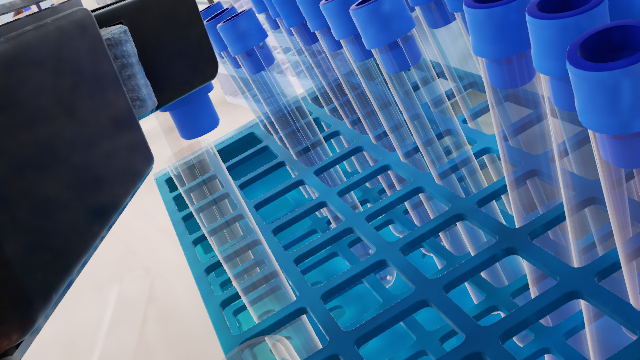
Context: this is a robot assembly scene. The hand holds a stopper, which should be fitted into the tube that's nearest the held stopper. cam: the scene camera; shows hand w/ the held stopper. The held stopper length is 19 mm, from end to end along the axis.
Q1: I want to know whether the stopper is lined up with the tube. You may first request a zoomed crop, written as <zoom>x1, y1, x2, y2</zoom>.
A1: <zoom>140, 70, 270, 200</zoom>
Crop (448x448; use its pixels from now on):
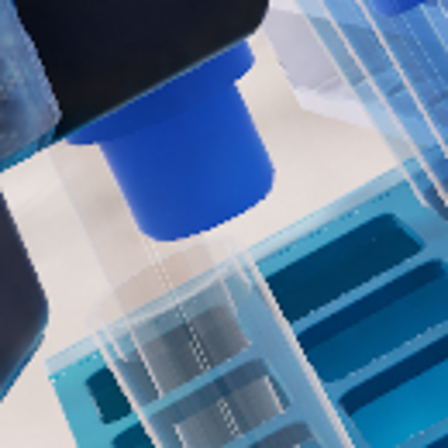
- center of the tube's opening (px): (164,282)
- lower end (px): (212,211)
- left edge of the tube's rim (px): (97,318)
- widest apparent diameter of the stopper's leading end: 150 px
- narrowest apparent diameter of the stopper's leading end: 36 px
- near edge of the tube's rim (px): (174,302)
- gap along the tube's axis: 0.23 cm
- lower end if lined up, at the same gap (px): (147,253)
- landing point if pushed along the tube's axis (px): (228,240)
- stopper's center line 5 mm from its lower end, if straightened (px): (177,147)
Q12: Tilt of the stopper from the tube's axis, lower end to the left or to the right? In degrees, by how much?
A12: left, 4°
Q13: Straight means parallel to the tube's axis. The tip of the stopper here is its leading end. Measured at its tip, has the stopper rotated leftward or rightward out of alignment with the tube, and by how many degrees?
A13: Leftward, 4°
